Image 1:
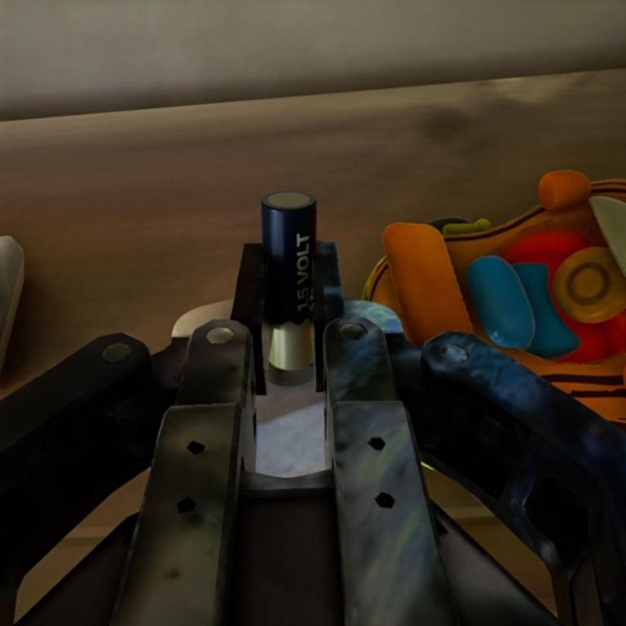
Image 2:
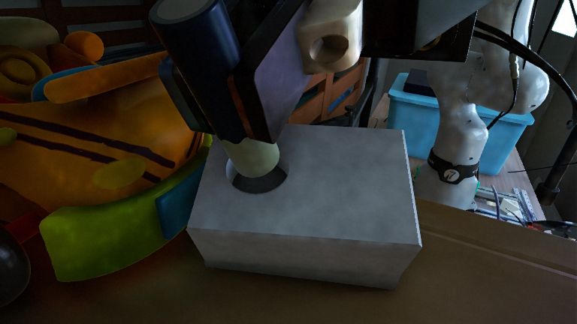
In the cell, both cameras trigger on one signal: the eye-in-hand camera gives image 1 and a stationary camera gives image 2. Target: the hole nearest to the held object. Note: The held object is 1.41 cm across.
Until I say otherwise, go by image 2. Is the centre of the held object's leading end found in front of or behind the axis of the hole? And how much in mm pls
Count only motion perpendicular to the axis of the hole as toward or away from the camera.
0 mm

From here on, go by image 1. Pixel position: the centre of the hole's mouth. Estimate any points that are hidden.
(293, 363)

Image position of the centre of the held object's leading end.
(291, 359)

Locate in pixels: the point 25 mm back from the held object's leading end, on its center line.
(290, 288)

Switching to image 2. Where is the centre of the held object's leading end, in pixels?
(258, 160)

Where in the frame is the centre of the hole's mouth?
(257, 166)

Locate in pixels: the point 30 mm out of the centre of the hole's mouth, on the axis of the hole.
(245, 92)

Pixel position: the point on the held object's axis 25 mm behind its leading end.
(230, 102)

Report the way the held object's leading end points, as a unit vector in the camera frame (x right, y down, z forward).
[0.20, 0.58, 0.79]

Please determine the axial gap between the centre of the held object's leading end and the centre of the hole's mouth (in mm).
2 mm

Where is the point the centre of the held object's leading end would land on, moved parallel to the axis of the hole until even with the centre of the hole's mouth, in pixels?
(258, 165)

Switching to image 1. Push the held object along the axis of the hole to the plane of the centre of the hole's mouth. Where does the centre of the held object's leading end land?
(292, 364)

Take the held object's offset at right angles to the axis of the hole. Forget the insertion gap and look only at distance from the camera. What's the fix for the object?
Move it away from the camera.

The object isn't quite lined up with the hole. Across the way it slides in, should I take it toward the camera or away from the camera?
away
